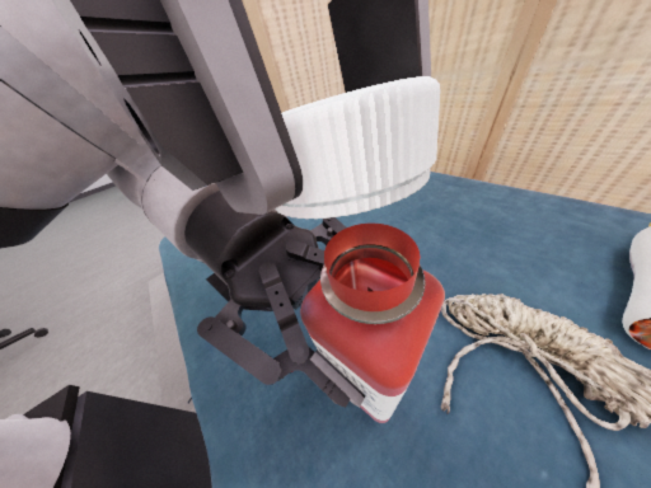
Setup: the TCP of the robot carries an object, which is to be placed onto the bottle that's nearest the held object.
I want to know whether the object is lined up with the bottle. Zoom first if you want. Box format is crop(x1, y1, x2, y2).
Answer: crop(150, 50, 550, 450)
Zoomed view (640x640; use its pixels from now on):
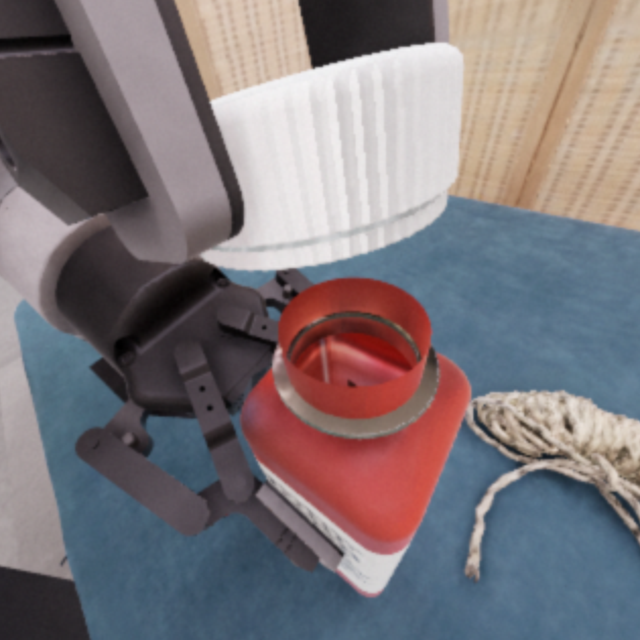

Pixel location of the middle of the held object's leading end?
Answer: (313, 217)

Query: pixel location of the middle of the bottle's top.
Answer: (350, 356)

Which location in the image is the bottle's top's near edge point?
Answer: (358, 436)

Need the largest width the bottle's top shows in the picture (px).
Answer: 169

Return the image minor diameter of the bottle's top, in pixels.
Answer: 133

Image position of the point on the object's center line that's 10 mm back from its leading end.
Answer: (301, 151)

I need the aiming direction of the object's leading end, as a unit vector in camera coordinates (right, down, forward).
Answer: [0.23, 0.83, 0.51]

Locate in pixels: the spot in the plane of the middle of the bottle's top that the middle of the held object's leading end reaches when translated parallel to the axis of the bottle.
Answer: (328, 369)

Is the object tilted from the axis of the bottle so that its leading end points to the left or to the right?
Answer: Right

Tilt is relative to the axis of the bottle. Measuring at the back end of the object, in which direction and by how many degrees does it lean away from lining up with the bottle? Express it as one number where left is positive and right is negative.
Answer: +4°

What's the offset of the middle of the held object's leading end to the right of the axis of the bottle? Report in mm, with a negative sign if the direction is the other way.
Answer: -5.9

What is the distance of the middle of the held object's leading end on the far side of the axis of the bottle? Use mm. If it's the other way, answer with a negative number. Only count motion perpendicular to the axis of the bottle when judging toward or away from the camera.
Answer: -4.0

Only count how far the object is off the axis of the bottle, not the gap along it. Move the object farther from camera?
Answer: Yes

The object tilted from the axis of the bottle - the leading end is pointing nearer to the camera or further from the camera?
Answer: Nearer

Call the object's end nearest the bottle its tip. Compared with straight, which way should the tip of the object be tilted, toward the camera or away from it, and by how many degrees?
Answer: Away from the camera, 10°
